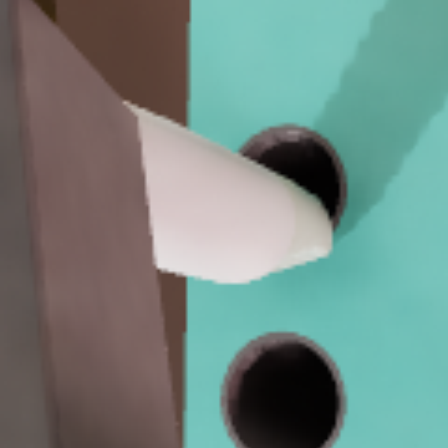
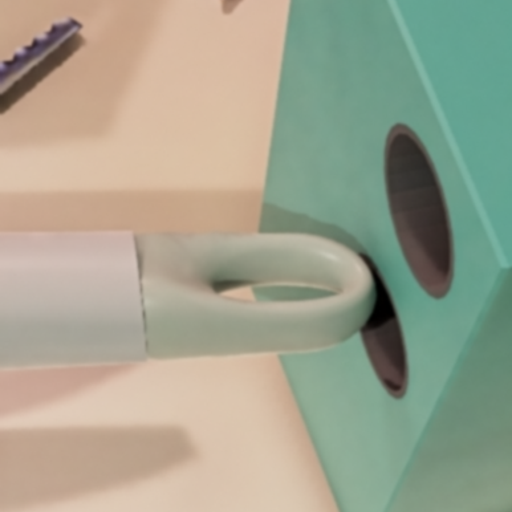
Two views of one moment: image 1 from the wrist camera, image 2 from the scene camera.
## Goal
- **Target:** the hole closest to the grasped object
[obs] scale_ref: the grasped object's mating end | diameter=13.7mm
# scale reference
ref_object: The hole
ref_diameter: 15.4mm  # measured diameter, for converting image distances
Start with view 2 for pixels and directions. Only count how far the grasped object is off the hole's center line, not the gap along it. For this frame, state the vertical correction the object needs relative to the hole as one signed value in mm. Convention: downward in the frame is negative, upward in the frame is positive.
-4.1 mm
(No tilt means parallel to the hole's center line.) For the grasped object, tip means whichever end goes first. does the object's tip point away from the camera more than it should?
no
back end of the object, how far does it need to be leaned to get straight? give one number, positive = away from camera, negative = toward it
-5°
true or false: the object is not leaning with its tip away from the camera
true
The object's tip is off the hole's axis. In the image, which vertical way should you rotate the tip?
Up
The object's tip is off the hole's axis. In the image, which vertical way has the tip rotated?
Down
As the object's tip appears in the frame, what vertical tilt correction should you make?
Tip tilted up
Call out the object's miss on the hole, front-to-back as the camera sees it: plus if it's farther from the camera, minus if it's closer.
-5.0 mm
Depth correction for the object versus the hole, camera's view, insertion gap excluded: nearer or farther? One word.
farther
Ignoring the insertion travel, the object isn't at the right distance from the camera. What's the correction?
Move it farther from the camera.
